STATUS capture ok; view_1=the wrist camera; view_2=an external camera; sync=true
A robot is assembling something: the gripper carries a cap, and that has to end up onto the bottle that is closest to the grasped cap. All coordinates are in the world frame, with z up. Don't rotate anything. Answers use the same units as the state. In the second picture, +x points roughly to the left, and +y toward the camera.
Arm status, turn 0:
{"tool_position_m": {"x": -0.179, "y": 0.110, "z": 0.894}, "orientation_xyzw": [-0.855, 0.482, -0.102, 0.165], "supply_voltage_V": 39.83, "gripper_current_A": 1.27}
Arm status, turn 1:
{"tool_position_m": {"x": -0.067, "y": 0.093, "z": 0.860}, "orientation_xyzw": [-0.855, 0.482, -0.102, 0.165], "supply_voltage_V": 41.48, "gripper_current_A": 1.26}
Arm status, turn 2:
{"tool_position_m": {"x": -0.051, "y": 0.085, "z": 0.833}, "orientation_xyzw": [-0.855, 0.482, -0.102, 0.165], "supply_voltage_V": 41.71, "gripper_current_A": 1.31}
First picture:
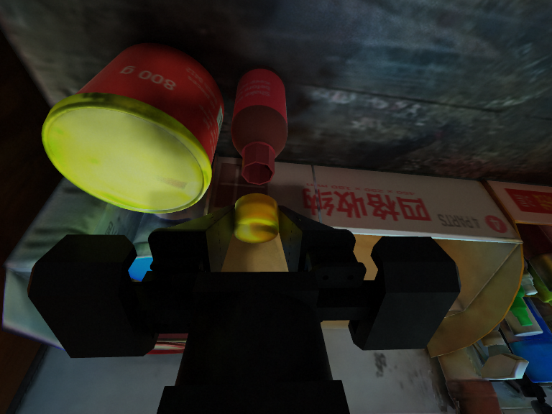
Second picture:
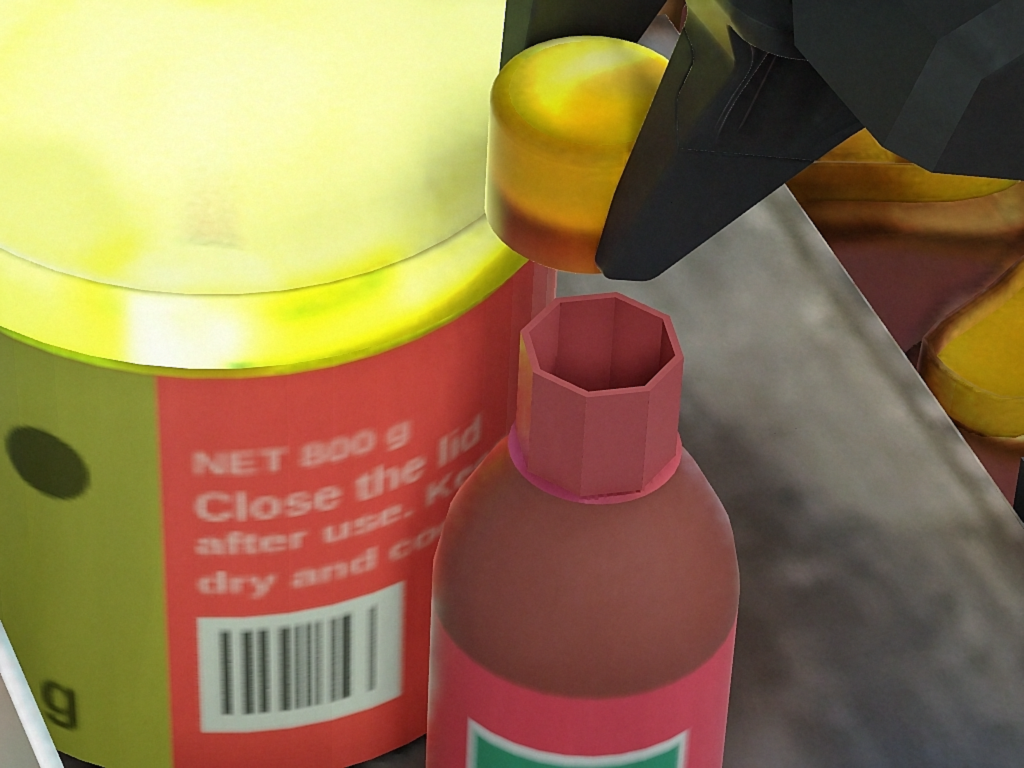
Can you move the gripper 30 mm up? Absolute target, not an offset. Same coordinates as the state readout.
{"x": -0.051, "y": 0.085, "z": 0.863}
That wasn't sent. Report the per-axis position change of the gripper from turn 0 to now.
{"x": 0.128, "y": -0.025, "z": -0.061}
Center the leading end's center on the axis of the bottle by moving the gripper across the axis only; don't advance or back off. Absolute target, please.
{"x": -0.055, "y": 0.082, "z": 0.833}
